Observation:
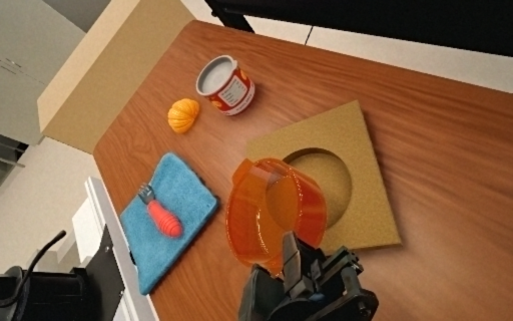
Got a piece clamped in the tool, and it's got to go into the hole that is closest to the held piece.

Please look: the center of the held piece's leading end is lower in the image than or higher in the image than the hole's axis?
lower
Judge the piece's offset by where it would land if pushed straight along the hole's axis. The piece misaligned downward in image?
Yes
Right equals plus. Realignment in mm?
12.7 mm
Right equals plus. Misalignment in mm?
-12.7 mm
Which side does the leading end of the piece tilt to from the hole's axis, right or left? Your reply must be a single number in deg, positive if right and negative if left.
15.4
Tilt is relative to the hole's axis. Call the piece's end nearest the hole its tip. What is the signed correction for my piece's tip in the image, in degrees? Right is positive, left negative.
-15.4°
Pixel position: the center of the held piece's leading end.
(288, 216)
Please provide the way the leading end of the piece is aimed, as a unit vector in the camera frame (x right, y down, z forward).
[0.73, 0.29, 0.62]
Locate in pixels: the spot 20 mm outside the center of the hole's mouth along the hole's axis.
(296, 181)
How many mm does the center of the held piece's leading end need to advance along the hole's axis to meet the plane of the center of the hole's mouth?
13.1 mm
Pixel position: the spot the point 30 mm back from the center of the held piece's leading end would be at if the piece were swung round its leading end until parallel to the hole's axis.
(272, 208)
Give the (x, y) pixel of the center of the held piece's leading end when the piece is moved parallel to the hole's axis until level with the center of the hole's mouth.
(294, 220)
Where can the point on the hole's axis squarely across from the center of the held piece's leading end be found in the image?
(299, 184)
